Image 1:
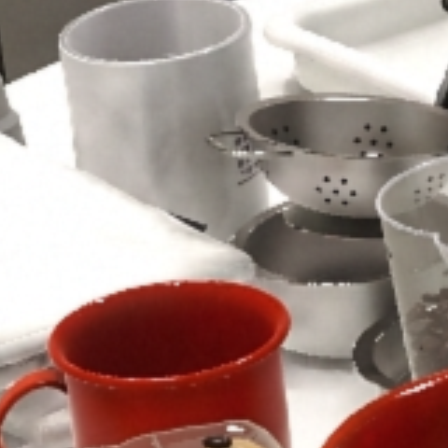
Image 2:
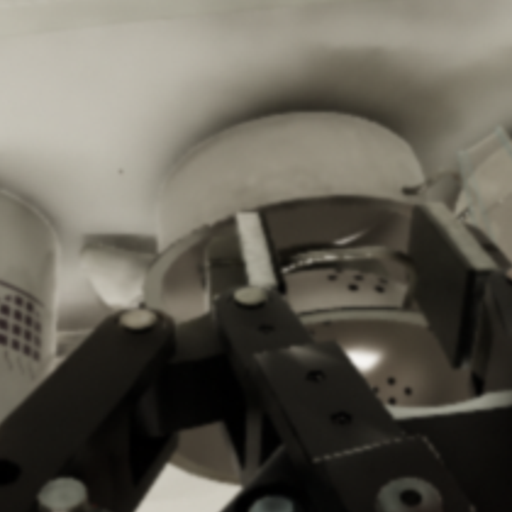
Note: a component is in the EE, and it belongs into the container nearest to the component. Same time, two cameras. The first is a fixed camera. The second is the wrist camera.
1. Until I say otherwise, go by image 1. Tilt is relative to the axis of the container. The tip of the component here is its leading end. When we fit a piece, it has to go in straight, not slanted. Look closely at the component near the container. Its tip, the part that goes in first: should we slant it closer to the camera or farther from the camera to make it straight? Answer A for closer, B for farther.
B
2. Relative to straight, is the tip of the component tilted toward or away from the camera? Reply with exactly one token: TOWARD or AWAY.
TOWARD
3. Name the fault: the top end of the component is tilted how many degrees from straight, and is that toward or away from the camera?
7 degrees away from the camera
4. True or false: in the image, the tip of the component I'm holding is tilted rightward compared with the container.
False
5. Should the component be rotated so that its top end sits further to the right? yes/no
no
